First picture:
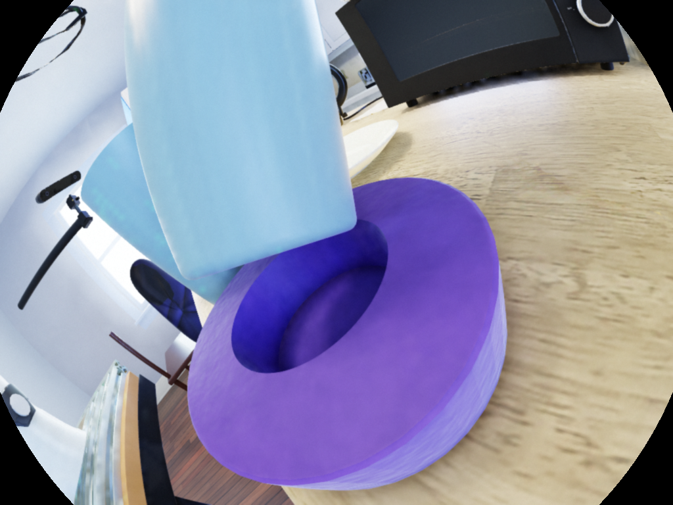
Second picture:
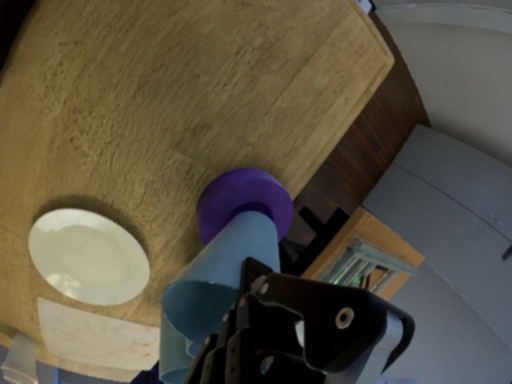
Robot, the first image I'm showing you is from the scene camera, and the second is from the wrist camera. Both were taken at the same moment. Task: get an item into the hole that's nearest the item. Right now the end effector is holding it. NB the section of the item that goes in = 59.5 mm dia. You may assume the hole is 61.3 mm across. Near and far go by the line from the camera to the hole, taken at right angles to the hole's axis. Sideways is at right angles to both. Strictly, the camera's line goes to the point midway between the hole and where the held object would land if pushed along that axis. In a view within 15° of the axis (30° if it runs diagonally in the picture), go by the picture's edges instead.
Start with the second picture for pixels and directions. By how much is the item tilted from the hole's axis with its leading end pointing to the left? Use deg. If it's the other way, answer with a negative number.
-24.3
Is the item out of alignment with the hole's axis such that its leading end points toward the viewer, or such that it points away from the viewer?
away
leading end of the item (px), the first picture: [271, 254]
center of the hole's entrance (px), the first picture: [298, 284]
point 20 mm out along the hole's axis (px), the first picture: [256, 238]
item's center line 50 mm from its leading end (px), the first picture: [233, 107]
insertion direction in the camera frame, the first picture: [0.53, 0.69, 0.48]
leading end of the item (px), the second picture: [253, 231]
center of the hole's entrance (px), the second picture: [249, 224]
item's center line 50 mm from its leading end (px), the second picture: [243, 259]
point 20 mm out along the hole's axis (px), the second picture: [255, 235]
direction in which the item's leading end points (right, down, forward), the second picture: [0.17, -0.36, 0.91]
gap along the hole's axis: 0.0135 m
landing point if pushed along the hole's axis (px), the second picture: [249, 224]
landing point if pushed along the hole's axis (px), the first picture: [299, 283]
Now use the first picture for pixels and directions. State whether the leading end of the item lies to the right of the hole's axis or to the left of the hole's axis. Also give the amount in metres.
right, 0.0002 m
